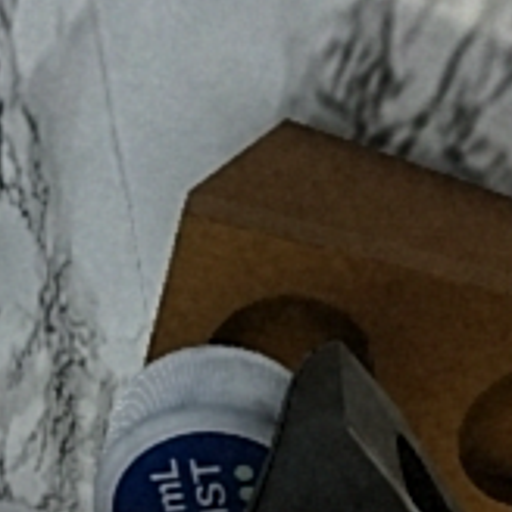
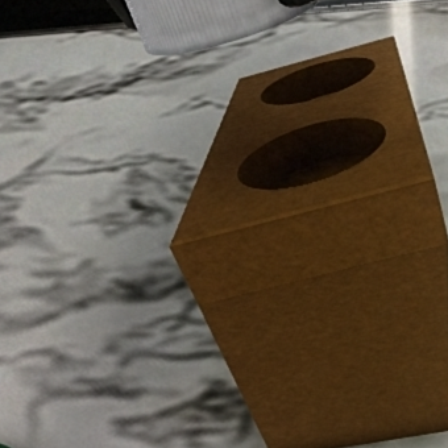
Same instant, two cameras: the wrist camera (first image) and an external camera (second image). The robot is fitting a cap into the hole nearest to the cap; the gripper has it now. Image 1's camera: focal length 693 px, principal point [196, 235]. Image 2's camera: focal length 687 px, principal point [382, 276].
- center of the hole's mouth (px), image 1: [287, 374]
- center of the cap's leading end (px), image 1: [216, 440]
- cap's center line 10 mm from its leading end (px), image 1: [213, 487]
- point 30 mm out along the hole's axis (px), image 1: [299, 480]
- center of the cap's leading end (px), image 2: [233, 22]
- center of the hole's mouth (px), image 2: [311, 151]
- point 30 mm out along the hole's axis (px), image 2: [261, 3]
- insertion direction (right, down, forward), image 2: [0.25, 0.81, 0.53]
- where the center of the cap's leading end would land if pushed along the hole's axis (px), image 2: [291, 182]
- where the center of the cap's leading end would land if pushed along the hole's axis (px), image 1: [223, 341]

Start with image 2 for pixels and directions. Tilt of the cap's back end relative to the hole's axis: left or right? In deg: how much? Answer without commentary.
right, 0.4 degrees

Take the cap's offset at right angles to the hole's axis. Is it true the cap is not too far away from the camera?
Yes

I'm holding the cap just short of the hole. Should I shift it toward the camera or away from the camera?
I should shift it away from the camera.

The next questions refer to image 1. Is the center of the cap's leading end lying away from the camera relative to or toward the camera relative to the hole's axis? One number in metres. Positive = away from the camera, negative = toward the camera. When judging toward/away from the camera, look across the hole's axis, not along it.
-0.0071
